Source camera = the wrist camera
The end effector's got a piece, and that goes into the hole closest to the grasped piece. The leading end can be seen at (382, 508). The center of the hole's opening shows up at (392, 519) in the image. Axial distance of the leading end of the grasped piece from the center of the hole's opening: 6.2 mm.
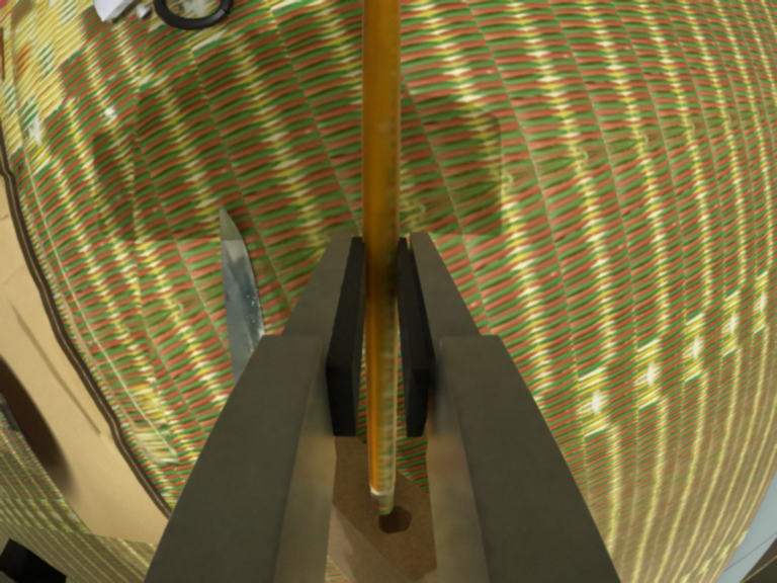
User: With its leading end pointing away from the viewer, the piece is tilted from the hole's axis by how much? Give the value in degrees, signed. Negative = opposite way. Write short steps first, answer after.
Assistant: If it were straight, the piece would be seen about 41° from end-on
It's seen about 37° from end-on
Its tail end leans 41 - 37 = 4° toward the viewer, so its leading end points away from the viewer
Answer: +4
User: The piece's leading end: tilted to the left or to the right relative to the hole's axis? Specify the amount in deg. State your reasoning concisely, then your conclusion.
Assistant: Leading end at (382, 508)
50 mm back along its center line: (381, 388)
If it were straight, that would be at (380, 381)
The difference has a component of 1.7 px to the right
At about 3.94 px/mm, that's 1.7 / 3.94 = 0.4 mm
Its tail end leans asin(0.4 / 50) = 0° that way
Answer: 0 deg
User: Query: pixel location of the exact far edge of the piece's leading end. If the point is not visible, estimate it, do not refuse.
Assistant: (382, 501)
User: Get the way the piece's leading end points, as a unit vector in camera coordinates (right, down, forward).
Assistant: [0.00, 0.94, 0.34]
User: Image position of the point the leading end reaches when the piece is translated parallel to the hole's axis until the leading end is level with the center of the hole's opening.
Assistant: (382, 519)
